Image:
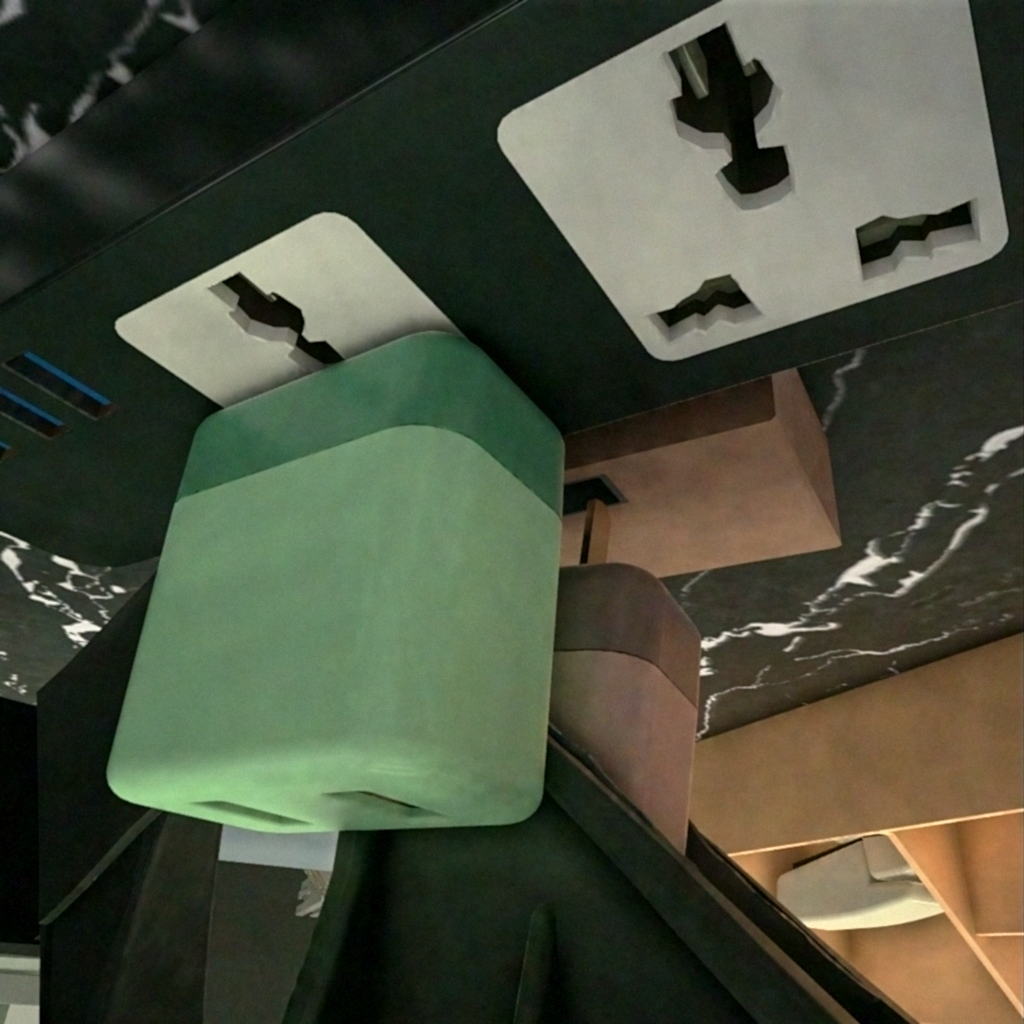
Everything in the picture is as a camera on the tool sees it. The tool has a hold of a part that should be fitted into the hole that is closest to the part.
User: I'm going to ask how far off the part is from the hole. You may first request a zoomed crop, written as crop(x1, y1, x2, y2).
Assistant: crop(470, 450, 650, 630)
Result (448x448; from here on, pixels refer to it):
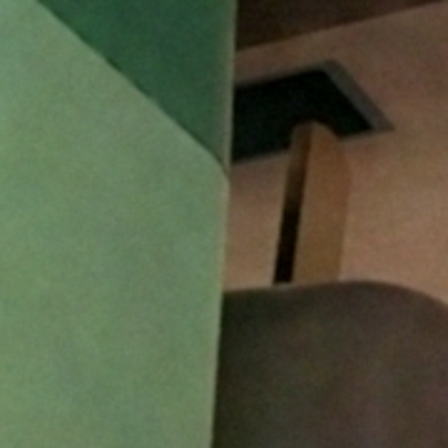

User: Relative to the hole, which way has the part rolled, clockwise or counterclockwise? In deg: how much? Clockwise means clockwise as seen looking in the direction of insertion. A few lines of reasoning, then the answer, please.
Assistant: Across its leading end, its midline runs from [133, 159] to [336, 135]
Matched to the hole, that would run from [134, 161] to [335, 133]
So it's rolled about 2° clockwise
So: Clockwise, 2°

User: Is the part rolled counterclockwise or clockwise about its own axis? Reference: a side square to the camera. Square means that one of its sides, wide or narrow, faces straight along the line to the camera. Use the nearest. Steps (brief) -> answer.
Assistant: Across its leading end, its midline runs from [133, 159] to [336, 135]
Square to the camera, that would run from [120, 130] to [344, 165]
So it's rolled about 30° counterclockwise
So: Counterclockwise

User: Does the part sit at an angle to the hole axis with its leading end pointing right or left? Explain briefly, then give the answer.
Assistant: Leading end at [232, 147]
10 mm back along its center line: [210, 289]
If it were straight, that would be at [226, 291]
The difference has a component of 16.3 px left
At about 16.52 px/mm, that's 16.3 / 16.52 = 1.0 mm
Its rear end leans asin(1.0 / 10) = 6° that way, so its leading end points right
So: Right
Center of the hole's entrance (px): [233, 125]
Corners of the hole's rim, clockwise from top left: [92, 121], [321, 67], [376, 129], [153, 178]
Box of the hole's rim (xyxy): [92, 67, 376, 178]
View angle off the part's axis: 61°
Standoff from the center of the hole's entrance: 1.6 mm
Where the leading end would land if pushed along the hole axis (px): [233, 125]
